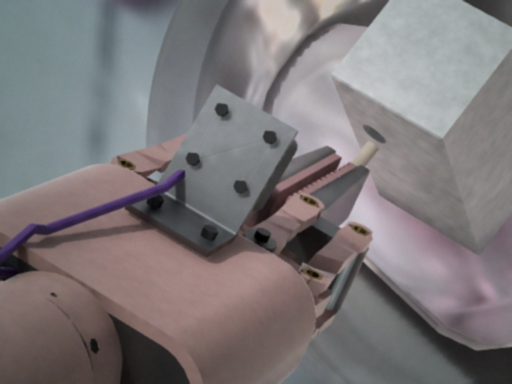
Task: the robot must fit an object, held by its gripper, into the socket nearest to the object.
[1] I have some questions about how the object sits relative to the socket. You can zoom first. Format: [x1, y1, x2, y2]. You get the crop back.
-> [330, 90, 430, 190]
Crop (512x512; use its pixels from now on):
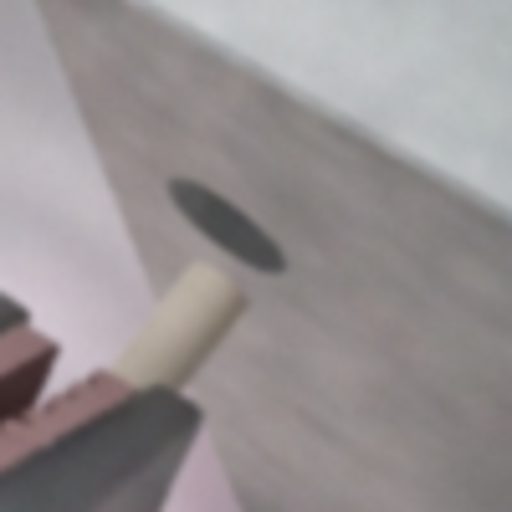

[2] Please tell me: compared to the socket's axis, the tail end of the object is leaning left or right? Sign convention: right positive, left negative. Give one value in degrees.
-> -0.5

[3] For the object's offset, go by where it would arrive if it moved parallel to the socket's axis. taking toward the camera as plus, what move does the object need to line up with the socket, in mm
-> -9 mm

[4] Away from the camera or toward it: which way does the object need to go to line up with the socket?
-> away
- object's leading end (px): [221, 284]
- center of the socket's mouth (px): [226, 225]
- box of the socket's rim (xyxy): [166, 177, 285, 273]
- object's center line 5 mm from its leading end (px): [176, 340]
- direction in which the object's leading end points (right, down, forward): [0.61, -0.76, 0.22]
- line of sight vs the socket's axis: 73.9°
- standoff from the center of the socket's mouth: 6 mm
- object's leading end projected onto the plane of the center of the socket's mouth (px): [273, 217]
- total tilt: 0.6°
